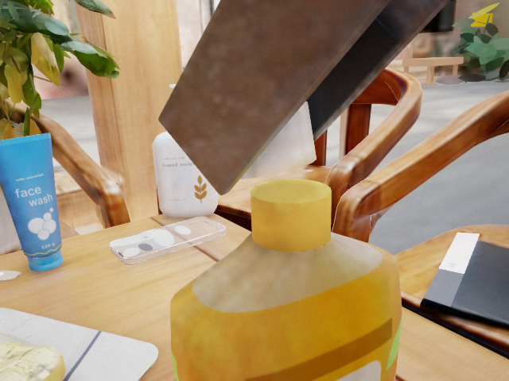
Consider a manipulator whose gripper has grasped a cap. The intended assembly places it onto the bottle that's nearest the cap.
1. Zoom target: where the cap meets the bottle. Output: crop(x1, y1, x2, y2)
crop(140, 70, 380, 310)
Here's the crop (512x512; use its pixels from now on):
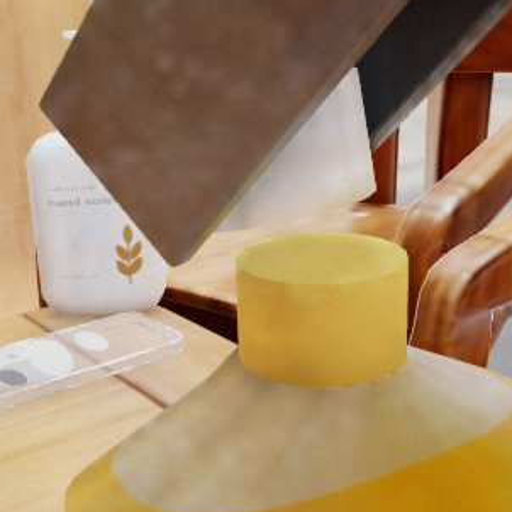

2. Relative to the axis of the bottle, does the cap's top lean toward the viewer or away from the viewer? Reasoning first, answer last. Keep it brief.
If it were straight, the cap would be seen about 75° from end-on
It's seen about 80° from end-on
Its top leans 80 - 75 = 5° away from the viewer, so its bottom points toward the viewer
Final answer: Away

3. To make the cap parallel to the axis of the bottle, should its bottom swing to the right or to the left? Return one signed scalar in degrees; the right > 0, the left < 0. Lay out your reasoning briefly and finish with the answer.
Bottom at [271, 204]
10 mm back along its center line: [259, 137]
If it were straight, that would be at [269, 137]
The difference has a component of 10.3 px to the left
At about 6.95 px/mm, that's 10.3 / 6.95 = 1.5 mm
Its top leans asin(1.5 / 10) = 9° that way, so its bottom points to the right
Final answer: -9

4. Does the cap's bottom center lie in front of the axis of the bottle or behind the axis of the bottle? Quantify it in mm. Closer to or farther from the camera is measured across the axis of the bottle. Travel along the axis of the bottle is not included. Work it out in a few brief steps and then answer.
Bottom at [271, 204], bottle at [321, 256]
Gap along the axis ≈ 7.1 mm
Pushed straight on, it lands at [272, 250]
Its miss has a component of 6.3 px away from the viewer
Scale that way ≈ 2.05 px/mm
Offset = 6.3 / 2.05 = 3.1 mm
Final answer: 3.1 mm behind
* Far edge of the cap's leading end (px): [274, 187]
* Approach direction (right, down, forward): [0.04, 0.95, 0.30]
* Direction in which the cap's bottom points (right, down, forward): [0.18, 0.96, 0.22]
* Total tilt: 9°
